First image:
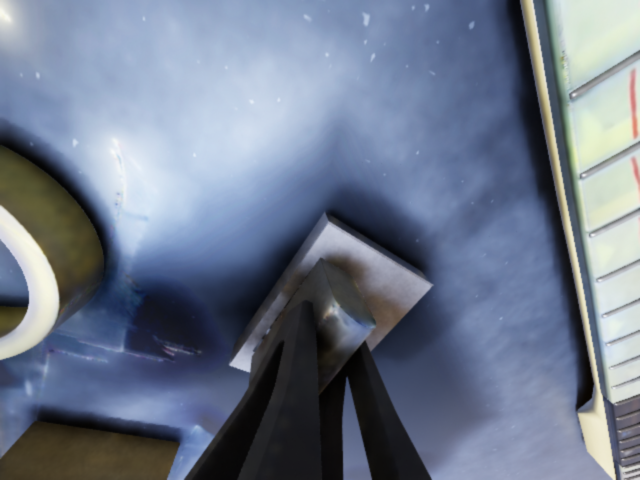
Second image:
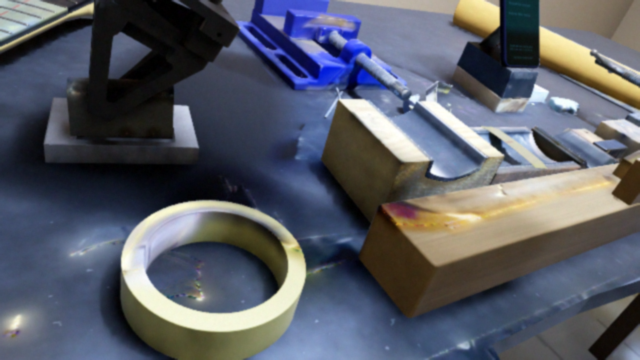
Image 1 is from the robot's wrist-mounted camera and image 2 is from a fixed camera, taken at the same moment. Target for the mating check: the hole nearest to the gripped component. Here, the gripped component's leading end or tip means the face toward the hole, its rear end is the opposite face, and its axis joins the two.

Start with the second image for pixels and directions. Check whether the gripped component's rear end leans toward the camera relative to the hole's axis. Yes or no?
No
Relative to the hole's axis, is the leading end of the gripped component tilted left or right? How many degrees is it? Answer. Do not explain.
Right, 2 deg
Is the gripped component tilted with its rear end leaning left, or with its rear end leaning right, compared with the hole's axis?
Left
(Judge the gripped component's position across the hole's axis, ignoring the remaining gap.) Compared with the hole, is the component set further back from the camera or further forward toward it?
Further forward
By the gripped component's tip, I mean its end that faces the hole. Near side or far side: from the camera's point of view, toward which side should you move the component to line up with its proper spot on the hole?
Far side
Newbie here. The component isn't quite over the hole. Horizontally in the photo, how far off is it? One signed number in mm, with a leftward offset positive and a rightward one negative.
+1.7 mm
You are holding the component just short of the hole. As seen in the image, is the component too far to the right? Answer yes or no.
No
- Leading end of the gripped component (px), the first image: (301,317)
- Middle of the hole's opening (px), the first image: (301,316)
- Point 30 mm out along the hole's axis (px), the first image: (304,371)
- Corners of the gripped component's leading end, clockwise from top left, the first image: (319,257), (355,275), (286,366), (251,356)
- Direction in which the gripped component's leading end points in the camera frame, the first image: [-0.17, -0.41, 0.90]
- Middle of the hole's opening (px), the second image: (126,132)
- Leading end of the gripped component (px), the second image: (123,129)
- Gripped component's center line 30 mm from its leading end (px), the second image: (122,88)
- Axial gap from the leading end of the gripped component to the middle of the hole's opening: 3.2 mm
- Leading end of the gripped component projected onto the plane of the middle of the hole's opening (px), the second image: (123,134)
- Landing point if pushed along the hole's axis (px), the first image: (300,313)
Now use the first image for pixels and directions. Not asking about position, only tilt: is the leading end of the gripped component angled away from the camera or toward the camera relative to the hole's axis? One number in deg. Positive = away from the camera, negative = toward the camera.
0
